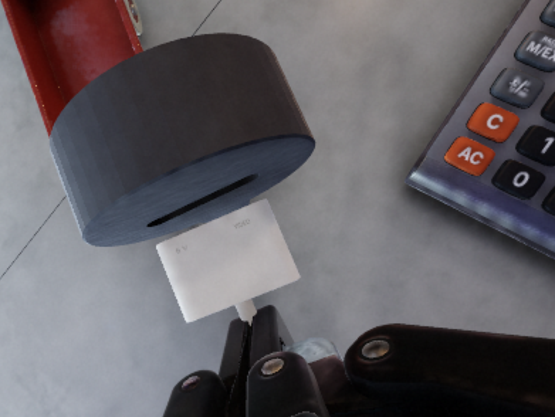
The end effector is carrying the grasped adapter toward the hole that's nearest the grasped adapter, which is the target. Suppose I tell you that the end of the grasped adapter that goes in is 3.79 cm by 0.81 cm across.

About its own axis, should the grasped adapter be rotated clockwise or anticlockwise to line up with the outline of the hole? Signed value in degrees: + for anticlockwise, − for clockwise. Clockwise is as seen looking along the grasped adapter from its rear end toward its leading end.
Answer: 7

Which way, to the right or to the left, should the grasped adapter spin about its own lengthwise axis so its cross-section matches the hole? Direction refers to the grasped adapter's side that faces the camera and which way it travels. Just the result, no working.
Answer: Left

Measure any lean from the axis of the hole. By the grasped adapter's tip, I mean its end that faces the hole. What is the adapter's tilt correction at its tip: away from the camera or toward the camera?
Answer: The tip needs 2° away from the camera.

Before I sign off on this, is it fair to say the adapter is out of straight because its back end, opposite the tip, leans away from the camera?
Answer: Yes

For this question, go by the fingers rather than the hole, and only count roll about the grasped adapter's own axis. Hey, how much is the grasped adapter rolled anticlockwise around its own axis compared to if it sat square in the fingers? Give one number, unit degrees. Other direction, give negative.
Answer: -8
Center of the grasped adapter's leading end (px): (210, 223)
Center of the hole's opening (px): (201, 201)
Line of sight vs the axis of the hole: 78°
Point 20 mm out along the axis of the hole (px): (226, 261)
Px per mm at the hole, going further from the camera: 0.7
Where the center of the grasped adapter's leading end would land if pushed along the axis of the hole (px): (202, 203)
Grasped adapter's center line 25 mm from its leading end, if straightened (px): (241, 297)
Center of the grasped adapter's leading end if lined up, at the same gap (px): (209, 222)
